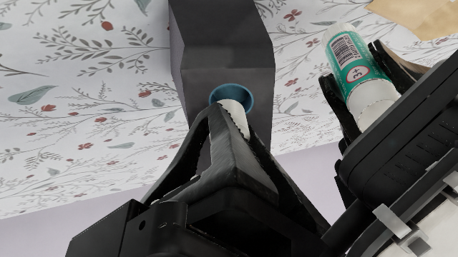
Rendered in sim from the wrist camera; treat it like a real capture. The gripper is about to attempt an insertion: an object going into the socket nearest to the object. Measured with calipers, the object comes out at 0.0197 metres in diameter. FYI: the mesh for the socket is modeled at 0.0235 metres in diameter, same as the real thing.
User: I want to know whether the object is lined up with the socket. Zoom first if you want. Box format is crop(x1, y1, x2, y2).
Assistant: crop(180, 50, 280, 150)
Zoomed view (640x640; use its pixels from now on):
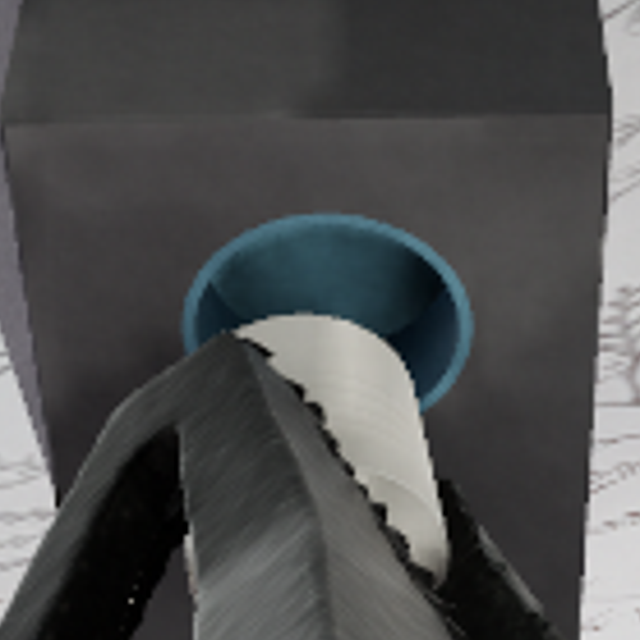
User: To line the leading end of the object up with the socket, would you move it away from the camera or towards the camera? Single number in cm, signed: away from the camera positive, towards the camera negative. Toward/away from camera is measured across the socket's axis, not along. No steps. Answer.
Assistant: 0.47
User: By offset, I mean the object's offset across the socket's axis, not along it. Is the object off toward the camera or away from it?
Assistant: toward
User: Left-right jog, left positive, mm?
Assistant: -2.5 mm
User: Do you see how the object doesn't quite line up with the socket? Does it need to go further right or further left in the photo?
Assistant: It needs to go further right.
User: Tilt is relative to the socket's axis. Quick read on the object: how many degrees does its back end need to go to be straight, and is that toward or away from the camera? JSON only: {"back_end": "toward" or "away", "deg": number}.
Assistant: {"back_end": "away", "deg": 5}
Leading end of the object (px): (295, 413)
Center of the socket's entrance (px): (327, 331)
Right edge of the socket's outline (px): (459, 334)
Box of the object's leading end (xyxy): [175, 313, 414, 507]
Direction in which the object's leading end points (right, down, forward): [-0.09, -0.61, 0.79]
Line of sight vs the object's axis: 36°
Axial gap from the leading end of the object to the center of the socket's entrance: 1.68 cm
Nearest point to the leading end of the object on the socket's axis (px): (324, 456)
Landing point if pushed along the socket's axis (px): (300, 289)
